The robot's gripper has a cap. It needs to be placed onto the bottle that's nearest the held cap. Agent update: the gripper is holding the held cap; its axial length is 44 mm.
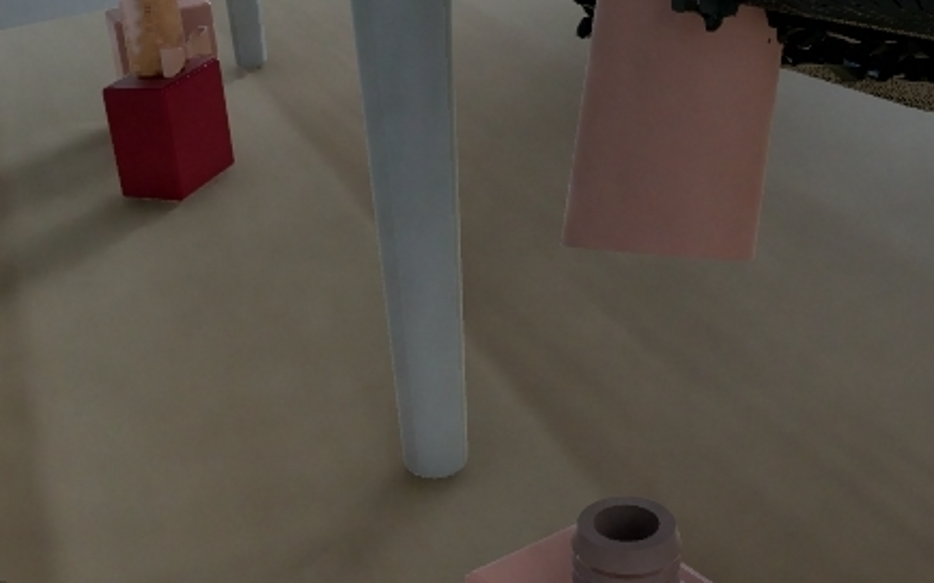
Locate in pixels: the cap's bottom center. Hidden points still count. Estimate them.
(655, 252)

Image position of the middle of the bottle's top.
(626, 522)

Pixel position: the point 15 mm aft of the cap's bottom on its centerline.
(678, 87)

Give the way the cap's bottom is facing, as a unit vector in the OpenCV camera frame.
[-0.07, 0.98, 0.20]

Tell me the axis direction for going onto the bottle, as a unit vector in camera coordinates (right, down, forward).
[0.16, 0.84, 0.52]

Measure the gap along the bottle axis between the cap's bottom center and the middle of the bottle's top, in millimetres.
30.5 mm

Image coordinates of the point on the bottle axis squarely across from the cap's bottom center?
(629, 257)

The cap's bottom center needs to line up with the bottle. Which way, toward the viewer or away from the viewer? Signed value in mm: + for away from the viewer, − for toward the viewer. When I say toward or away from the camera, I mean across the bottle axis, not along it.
-0.9

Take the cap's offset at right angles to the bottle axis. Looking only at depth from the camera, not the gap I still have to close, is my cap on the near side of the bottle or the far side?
It's on the far side.

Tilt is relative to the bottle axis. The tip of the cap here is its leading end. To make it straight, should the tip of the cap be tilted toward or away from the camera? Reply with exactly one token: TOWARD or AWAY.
AWAY

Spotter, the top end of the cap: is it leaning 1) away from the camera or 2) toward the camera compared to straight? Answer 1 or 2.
1

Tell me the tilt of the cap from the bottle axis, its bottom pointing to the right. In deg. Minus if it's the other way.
-7

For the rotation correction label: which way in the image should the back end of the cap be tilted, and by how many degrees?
Left, 7°
